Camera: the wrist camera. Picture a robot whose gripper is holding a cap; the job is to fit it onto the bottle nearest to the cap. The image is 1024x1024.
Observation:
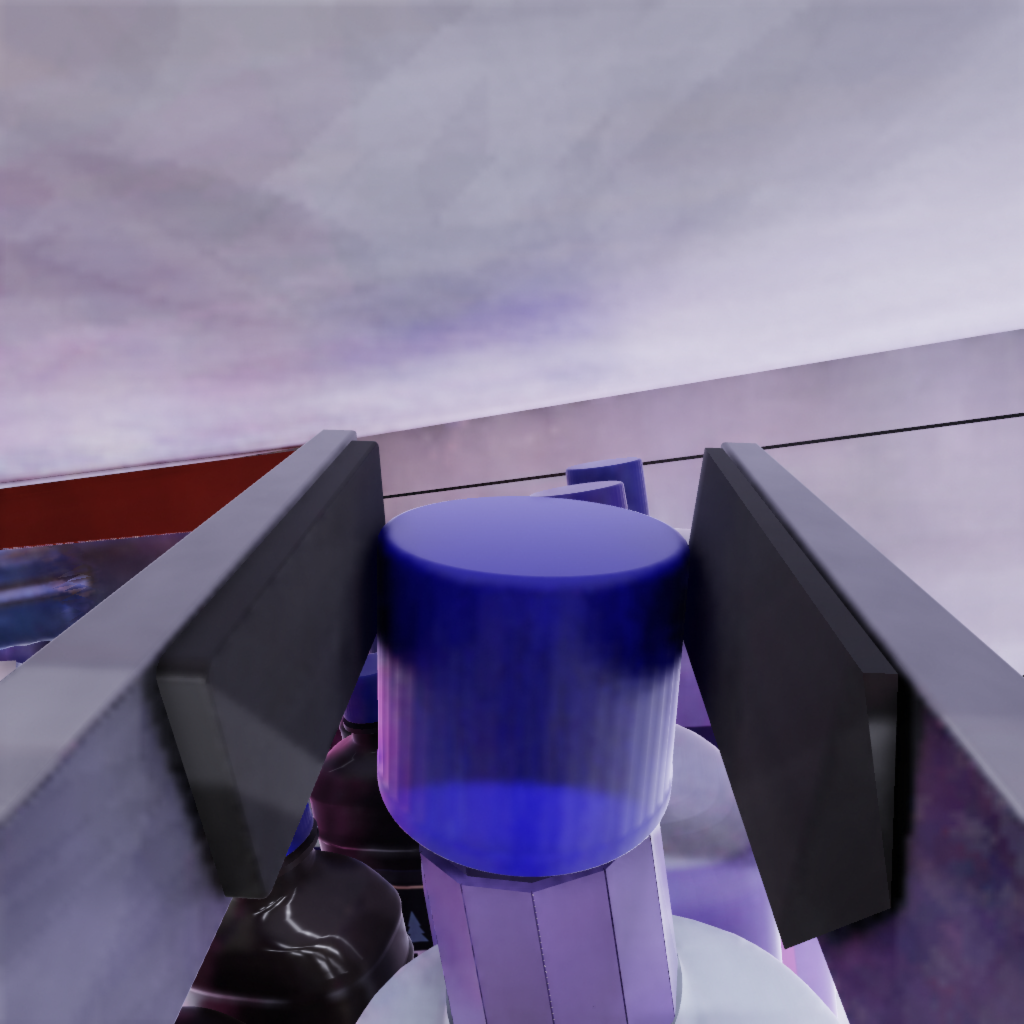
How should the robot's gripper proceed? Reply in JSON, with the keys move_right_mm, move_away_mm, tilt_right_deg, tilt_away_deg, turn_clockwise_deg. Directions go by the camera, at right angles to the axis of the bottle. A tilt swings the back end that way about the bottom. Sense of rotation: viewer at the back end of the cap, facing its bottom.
{"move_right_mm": 0.3, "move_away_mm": 0.1, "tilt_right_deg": -10, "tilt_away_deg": 6, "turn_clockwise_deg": 0}
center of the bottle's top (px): (532, 798)
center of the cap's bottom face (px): (523, 758)
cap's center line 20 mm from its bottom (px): (528, 623)
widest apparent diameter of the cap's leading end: 294 px
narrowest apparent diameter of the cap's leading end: 193 px
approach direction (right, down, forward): [0.15, 0.98, 0.14]
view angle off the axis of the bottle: 56°
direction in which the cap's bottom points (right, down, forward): [-0.03, 0.97, 0.24]
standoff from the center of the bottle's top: 0.0062 m
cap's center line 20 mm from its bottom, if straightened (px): (500, 619)
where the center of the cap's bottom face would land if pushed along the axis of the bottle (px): (530, 799)
